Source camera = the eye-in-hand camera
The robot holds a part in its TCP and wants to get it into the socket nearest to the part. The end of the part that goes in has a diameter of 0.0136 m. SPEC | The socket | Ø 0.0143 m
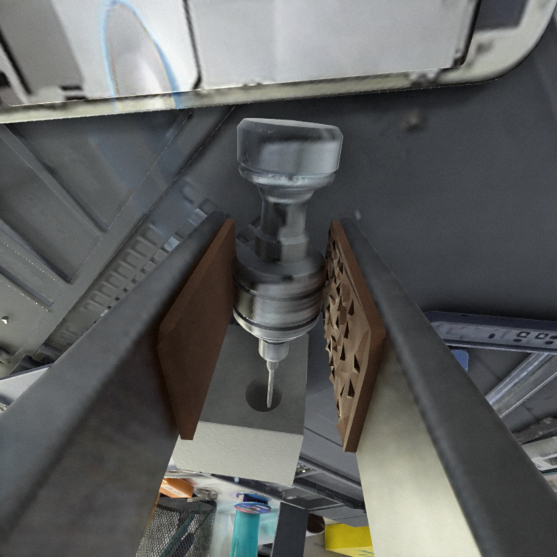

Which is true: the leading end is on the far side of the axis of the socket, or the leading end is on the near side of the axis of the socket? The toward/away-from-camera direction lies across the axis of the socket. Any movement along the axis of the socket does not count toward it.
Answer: Near side
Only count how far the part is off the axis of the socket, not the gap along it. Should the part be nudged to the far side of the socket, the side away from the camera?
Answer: Yes
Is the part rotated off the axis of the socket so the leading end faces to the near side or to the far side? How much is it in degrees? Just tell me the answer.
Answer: Near side, 12°
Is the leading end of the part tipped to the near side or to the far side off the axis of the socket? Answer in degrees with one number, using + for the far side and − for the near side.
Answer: -12
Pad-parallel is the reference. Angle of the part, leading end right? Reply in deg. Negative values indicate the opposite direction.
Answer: -2
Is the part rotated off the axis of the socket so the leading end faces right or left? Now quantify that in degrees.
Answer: Left, 2°
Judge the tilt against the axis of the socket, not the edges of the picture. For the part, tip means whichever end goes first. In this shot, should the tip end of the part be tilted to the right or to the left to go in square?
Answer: It should be tilted to the right.
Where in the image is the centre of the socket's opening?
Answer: x=264, y=393
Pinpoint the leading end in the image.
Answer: x=268, y=406
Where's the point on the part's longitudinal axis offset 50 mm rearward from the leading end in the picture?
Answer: x=278, y=290
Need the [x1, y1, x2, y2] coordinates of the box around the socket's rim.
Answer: [245, 377, 282, 411]
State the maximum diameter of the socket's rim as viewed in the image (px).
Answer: 37 px
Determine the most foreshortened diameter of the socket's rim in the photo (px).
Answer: 35 px
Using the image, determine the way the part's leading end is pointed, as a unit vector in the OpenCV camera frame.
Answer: [-0.07, 0.86, 0.50]
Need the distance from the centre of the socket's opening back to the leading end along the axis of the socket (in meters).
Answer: 0.0033 m
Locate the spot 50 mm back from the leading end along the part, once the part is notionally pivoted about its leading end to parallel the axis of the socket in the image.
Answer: x=272, y=315
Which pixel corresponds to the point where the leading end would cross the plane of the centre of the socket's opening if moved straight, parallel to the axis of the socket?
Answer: x=268, y=411
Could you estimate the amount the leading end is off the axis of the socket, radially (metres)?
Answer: 0.0070 m
